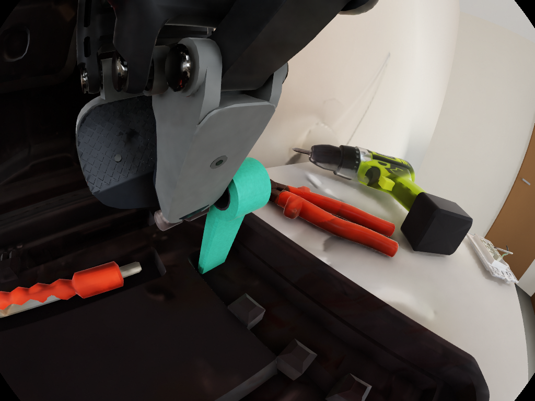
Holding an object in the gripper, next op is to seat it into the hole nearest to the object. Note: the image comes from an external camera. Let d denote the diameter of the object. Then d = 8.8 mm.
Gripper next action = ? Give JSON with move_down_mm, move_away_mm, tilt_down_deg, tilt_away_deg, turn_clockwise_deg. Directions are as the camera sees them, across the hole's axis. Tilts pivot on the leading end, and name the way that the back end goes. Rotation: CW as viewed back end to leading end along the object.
{"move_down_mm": -1.2, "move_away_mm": -9.4, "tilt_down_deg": -5, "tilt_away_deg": -3, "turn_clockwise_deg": 0}

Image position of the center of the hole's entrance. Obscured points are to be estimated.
(218, 193)

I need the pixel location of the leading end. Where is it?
(204, 201)

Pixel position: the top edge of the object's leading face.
(200, 190)

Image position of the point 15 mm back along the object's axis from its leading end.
(170, 216)

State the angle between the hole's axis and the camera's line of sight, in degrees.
56

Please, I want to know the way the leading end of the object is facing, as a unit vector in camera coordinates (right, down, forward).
[0.66, -0.35, 0.67]

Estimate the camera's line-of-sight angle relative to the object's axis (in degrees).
63

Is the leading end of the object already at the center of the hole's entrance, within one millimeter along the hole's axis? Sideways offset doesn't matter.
yes

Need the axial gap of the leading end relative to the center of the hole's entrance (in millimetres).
1

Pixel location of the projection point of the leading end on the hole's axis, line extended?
(216, 193)

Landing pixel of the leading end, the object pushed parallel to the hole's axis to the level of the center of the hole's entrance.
(206, 200)
